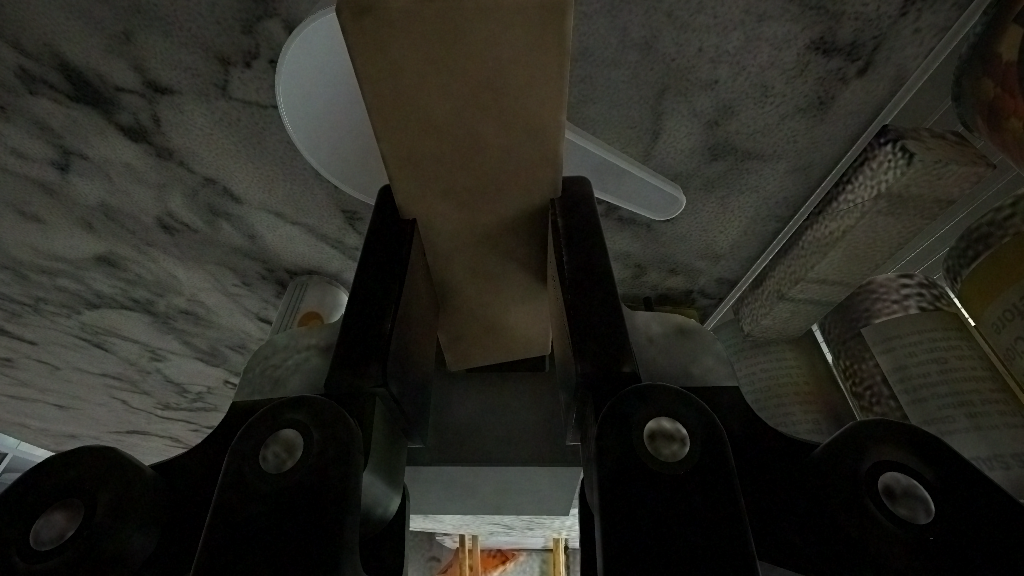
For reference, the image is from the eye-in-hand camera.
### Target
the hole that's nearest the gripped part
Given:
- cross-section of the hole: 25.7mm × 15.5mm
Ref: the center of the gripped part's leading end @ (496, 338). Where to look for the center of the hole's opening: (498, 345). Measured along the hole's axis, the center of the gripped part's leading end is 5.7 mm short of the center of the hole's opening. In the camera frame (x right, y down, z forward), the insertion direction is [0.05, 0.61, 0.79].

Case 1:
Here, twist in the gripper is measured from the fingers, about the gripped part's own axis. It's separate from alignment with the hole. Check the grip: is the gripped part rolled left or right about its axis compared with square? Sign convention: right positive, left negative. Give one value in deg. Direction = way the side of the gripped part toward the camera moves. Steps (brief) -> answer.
Across its leading end, its midline runs from (446, 347) to (544, 330)
Square in the fingers, that would run from (446, 341) to (545, 336)
So it's rolled about 8° right
Answer: 8

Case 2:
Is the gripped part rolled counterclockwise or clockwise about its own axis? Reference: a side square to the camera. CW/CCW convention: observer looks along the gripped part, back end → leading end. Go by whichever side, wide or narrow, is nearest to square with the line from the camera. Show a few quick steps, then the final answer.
Across its leading end, its midline runs from (446, 347) to (544, 330)
Square to the camera, that would run from (446, 345) to (545, 332)
So it's rolled about 3° counterclockwise
Answer: Counterclockwise

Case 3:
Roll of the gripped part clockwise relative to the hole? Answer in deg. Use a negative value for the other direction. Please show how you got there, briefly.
Across its leading end, its midline runs from (446, 347) to (544, 330)
Matched to the hole, that would run from (446, 339) to (546, 338)
So it's rolled about 11° counterclockwise
Answer: -11

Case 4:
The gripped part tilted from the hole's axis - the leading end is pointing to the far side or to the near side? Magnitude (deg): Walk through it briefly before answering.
Leading end at (496, 338)
50 mm back along its center line: (475, 166)
If it were straight, that would be at (470, 170)
The difference has a component of 3.3 px to the far side
At about 4.02 px/mm, that's 3.3 / 4.02 = 0.8 mm
Its back end leans asin(0.8 / 50) = 1° that way, so its leading end points to the near side
Answer: Near side, 1°

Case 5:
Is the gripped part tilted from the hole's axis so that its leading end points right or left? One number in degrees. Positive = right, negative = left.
-1

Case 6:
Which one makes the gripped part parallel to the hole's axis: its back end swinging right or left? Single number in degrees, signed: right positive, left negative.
-1

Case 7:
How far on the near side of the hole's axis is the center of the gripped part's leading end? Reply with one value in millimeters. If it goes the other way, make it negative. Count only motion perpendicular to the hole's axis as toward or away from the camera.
1.6

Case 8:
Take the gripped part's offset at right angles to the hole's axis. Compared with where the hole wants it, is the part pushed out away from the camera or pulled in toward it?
Pulled in

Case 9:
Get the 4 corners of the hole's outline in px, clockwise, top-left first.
(451, 320), (546, 319), (549, 372), (445, 372)

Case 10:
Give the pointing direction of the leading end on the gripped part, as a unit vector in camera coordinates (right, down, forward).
[0.04, 0.62, 0.78]

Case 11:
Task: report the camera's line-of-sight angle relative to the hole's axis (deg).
30°

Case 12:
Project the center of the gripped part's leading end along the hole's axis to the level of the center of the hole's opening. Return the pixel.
(497, 350)
